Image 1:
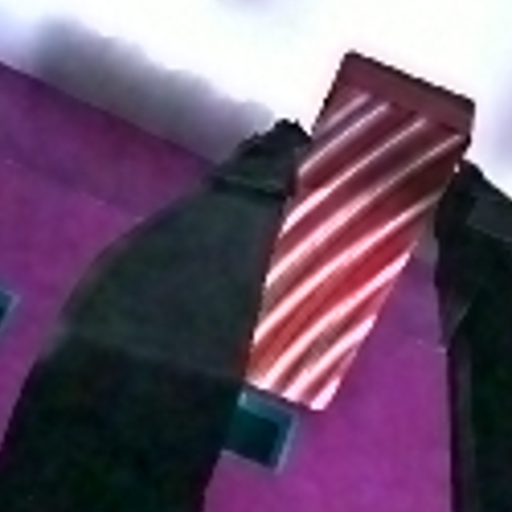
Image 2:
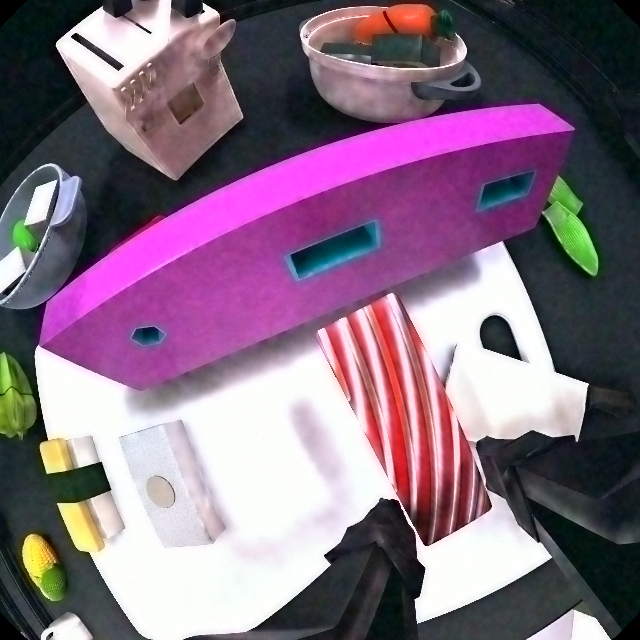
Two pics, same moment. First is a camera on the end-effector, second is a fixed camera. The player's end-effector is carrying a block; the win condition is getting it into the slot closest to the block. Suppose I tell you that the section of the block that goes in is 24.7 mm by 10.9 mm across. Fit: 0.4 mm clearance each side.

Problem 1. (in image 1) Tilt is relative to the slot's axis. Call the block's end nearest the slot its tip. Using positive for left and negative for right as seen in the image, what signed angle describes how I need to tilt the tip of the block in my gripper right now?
-2°
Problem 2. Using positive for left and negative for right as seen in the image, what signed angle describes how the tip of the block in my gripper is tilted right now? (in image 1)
2°
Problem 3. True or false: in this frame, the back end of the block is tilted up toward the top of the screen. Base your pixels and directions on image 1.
True
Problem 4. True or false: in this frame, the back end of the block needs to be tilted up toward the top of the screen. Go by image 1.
False
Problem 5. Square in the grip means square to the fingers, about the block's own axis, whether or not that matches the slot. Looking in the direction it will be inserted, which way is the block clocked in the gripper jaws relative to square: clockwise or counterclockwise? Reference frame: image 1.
Clockwise
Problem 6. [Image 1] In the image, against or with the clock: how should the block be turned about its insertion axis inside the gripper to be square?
against the clock
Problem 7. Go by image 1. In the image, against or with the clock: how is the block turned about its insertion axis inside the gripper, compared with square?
with the clock
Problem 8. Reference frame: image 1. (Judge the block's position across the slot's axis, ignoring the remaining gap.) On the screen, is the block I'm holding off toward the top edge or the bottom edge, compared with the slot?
top
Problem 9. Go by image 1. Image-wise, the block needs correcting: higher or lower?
Lower
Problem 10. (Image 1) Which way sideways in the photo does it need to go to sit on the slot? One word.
left
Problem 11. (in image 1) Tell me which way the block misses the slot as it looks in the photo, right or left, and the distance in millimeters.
Right, 4 millimeters
